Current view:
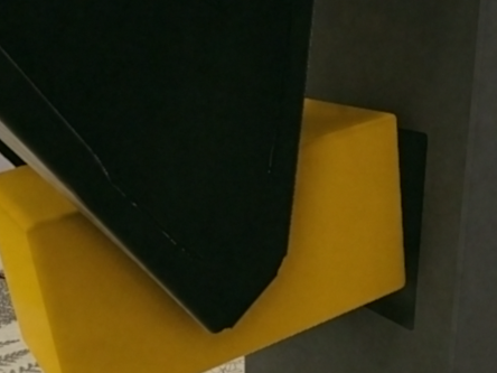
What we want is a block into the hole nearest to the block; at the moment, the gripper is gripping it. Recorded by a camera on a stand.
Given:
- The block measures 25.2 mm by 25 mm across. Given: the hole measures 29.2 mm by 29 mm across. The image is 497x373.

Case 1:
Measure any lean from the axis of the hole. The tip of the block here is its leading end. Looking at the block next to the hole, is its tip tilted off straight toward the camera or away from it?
Its tip is tilted off toward the camera.

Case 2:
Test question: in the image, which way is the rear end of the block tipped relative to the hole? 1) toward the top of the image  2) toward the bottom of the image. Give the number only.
2

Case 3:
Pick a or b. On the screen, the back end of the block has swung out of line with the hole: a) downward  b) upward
a

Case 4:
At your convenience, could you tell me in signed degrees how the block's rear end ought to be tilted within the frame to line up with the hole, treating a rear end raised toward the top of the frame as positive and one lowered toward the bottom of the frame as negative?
+8.1°

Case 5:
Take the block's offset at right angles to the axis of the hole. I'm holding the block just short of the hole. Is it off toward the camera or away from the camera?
It's off toward the camera.

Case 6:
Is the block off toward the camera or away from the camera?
toward the camera

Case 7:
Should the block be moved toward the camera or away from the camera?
away from the camera

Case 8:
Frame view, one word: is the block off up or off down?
up
